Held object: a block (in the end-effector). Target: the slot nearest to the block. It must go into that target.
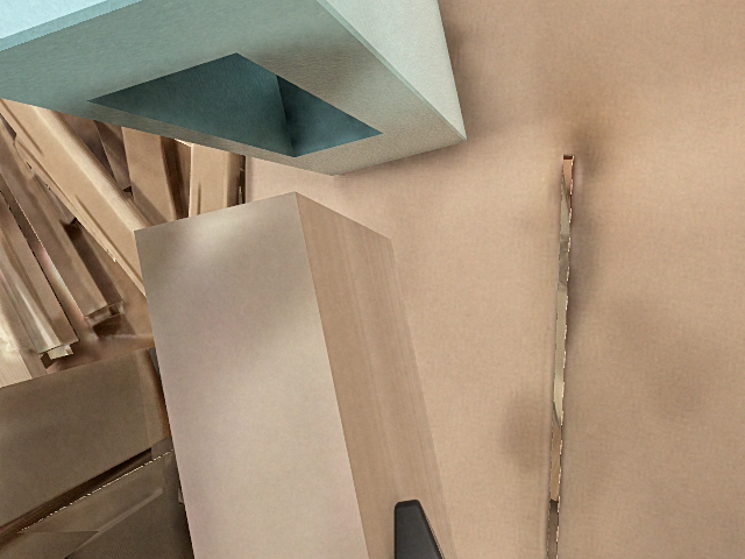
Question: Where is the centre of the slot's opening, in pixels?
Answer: [274, 121]
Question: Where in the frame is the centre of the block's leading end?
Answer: [299, 236]
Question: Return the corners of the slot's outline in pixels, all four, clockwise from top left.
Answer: [86, 101], [236, 52], [383, 133], [294, 157]
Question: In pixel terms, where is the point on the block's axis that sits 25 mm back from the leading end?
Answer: [325, 367]
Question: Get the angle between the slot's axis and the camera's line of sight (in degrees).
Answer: 77
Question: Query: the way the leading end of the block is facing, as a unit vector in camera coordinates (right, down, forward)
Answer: [-0.20, -0.98, 0.06]
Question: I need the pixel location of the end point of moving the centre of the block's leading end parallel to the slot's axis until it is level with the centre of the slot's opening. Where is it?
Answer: [273, 117]
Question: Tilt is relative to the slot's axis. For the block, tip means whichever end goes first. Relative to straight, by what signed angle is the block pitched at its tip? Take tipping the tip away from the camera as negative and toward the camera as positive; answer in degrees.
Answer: -4°
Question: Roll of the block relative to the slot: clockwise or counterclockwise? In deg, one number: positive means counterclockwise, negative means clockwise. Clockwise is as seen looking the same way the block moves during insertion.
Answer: -5
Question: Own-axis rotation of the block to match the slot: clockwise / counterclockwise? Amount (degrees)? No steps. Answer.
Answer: 5° counterclockwise
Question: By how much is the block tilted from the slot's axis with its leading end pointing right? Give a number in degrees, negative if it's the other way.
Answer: 1
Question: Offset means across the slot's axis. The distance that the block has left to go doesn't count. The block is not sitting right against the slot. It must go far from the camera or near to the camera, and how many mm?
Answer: Far from the camera, by 3.6 mm.
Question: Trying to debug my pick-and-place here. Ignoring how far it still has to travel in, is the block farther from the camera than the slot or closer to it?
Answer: Closer
